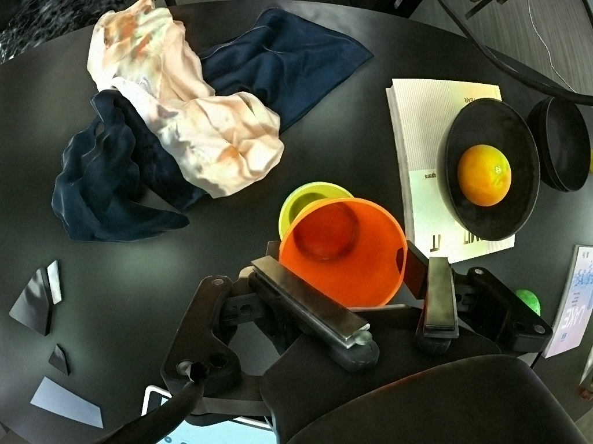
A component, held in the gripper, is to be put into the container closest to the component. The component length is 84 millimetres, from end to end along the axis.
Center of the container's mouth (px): (322, 226)
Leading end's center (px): (326, 230)
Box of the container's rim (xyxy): [281, 185, 361, 265]
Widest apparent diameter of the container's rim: 82 px
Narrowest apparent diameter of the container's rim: 79 px
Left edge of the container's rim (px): (280, 226)
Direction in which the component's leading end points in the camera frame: [-0.03, -0.20, 0.98]
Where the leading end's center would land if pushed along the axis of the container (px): (324, 229)
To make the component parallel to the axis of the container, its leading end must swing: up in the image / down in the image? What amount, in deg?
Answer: Down, 5 degrees
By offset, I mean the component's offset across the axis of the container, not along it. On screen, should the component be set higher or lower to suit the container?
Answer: higher
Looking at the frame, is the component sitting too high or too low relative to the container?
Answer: Too low
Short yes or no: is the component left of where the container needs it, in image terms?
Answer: No
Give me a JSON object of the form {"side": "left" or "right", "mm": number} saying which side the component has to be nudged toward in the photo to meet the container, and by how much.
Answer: {"side": "left", "mm": 2.1}
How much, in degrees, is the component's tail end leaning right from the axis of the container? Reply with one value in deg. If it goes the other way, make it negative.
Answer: -1
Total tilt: 5 degrees
